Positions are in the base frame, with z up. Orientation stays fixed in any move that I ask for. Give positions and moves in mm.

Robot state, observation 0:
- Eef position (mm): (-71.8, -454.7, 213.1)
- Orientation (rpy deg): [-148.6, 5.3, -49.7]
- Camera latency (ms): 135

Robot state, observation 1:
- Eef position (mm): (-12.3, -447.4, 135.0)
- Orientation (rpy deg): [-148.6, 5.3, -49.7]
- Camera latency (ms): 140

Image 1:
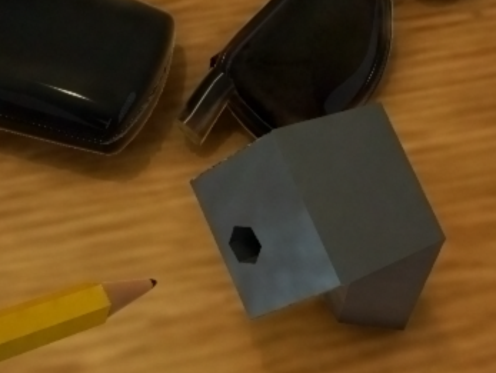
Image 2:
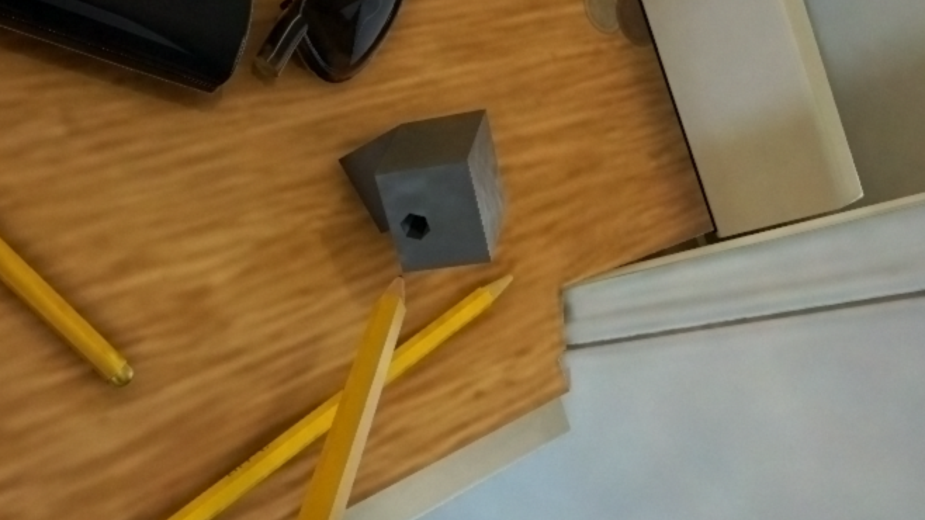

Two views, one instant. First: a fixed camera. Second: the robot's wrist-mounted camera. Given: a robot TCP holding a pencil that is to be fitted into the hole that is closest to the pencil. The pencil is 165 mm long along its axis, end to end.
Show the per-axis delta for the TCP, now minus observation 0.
(59.5, 7.3, -78.1)
